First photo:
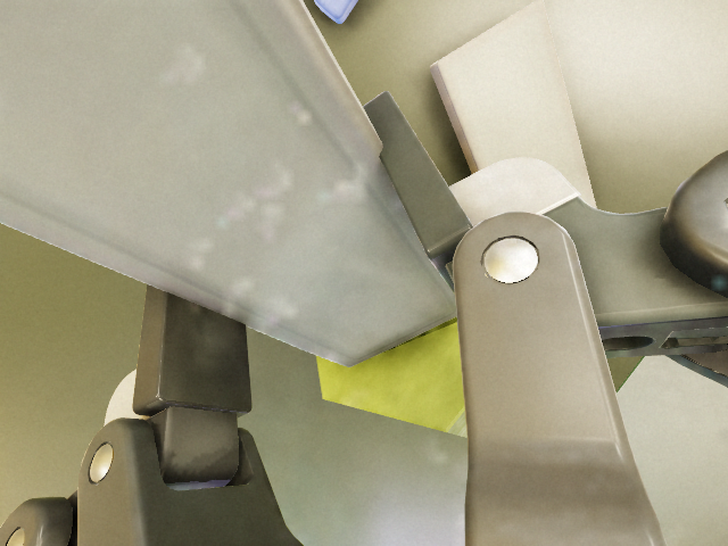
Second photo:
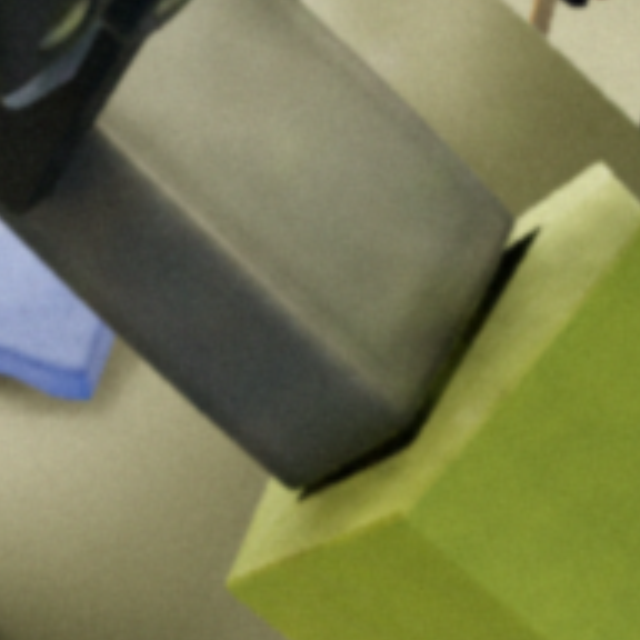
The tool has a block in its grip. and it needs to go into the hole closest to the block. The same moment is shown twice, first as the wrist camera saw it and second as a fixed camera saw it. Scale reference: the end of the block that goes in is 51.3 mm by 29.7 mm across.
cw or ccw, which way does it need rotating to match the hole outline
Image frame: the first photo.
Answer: cw
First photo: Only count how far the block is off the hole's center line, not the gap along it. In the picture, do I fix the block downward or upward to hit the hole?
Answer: Fix it upward in the picture.
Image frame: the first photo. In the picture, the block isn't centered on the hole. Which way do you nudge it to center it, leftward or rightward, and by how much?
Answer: Rightward, 2 mm
